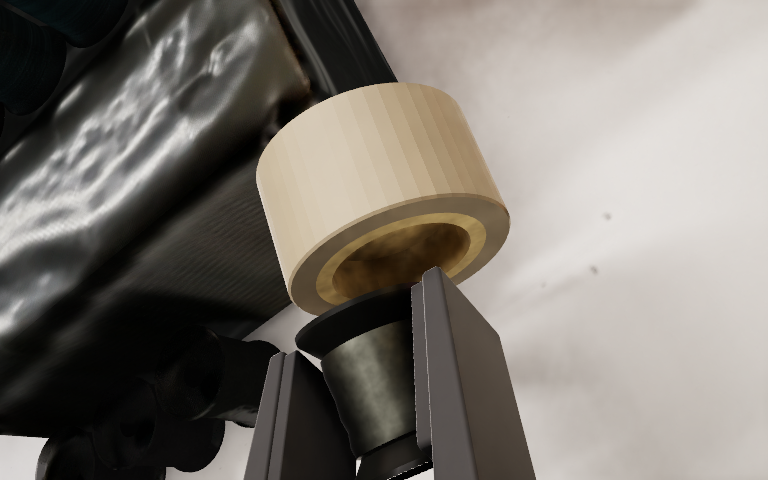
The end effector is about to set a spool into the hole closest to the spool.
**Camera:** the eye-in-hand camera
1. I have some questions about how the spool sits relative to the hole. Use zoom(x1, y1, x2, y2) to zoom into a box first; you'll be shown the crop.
zoom(170, 20, 600, 450)
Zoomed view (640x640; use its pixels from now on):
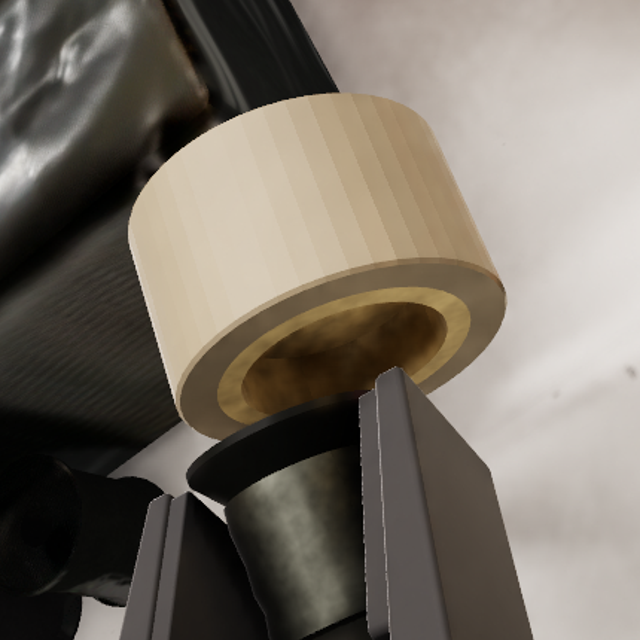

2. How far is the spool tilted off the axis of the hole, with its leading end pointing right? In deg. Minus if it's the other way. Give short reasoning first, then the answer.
Leading end at (287, 439)
20 mm back along its center line: (340, 569)
If it were straight, that would be at (330, 568)
The difference has a component of 8.2 px right
At about 7.28 px/mm, that's 8.2 / 7.28 = 1.1 mm
Its rear end leans asin(1.1 / 20) = 3° that way, so its leading end points left
Answer: -3

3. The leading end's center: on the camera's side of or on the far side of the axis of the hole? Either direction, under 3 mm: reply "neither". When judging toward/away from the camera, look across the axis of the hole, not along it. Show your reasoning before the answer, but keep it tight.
Leading end at (287, 439), hole at (345, 362)
Gap along the axis ≈ 7.8 mm
Pushed straight in, it lands at (271, 392)
Its miss has a component of 3.8 px away from the camera
Scale that way ≈ 2.88 px/mm
Offset = 3.8 / 2.88 = 1.3 mm
Answer: neither

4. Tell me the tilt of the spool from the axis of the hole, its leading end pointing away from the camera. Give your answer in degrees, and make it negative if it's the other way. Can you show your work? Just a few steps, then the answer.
If it were straight, the spool would be seen about 67° from end-on
It's seen about 76° from end-on
Its rear end leans 76 - 67 = 9° away from the camera, so its leading end points towards the camera
Answer: -9

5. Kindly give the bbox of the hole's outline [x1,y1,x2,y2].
[241, 302, 447, 416]

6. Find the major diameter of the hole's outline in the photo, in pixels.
217

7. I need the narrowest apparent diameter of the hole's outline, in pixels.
92

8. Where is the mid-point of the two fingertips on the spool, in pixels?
(317, 489)

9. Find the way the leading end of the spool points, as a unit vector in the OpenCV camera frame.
[-0.37, -0.87, 0.31]

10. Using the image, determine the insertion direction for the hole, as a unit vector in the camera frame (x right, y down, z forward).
[-0.30, -0.84, 0.45]

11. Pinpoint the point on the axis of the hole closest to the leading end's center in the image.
(362, 409)
